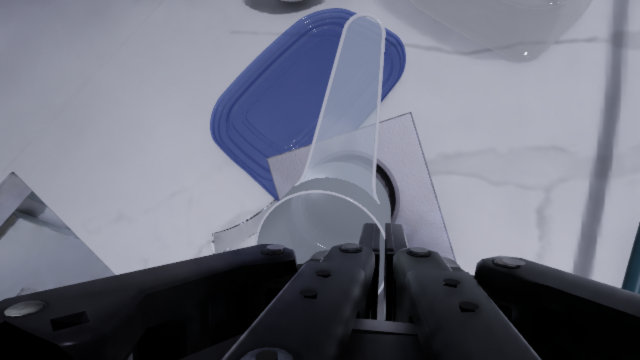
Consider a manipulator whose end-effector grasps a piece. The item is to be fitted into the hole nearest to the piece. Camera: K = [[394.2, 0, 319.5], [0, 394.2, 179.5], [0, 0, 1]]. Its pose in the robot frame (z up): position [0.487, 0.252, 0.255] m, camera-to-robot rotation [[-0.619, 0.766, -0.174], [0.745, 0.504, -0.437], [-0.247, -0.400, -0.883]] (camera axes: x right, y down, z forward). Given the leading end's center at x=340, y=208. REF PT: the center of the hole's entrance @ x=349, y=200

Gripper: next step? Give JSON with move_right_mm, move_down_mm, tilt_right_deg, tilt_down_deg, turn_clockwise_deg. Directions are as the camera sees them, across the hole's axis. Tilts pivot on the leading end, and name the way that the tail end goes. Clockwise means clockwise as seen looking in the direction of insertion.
{"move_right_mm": 1.1, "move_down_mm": -1.6, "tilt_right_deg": 0, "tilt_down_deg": -12, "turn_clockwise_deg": 0}
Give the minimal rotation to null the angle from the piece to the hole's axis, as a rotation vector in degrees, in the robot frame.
[7, -10, 1]
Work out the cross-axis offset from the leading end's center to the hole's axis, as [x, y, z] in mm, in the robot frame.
[-1.9, 0.2, 0.7]
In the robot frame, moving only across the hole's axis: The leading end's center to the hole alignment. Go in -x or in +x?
-x
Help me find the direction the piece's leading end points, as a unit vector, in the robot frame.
[-0.49, -0.40, -0.77]
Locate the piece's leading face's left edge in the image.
x=293, y=207
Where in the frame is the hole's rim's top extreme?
x=349, y=154
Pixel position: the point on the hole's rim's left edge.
x=304, y=199
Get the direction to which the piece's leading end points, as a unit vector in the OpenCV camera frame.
[0.19, -0.27, 0.94]
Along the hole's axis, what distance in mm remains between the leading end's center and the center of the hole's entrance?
Can't tell exactly from nearly end-on: probably 9 to 31 mm. A side view would help.
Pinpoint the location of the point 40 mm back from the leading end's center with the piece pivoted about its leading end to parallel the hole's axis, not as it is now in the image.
x=323, y=224
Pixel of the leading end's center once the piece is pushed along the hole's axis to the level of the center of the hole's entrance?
x=346, y=203
